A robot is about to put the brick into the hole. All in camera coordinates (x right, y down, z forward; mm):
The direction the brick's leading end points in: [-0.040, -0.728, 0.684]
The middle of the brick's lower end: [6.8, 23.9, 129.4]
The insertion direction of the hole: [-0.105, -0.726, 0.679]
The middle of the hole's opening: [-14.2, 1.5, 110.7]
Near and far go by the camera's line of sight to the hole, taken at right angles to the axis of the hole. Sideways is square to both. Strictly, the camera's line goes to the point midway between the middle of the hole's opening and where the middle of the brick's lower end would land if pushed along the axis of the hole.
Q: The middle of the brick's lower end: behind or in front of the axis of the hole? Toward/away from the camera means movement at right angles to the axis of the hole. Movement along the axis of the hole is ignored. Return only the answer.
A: behind
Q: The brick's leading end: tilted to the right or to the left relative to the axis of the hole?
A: right
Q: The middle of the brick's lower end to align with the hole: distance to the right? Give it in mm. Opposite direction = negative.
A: -19
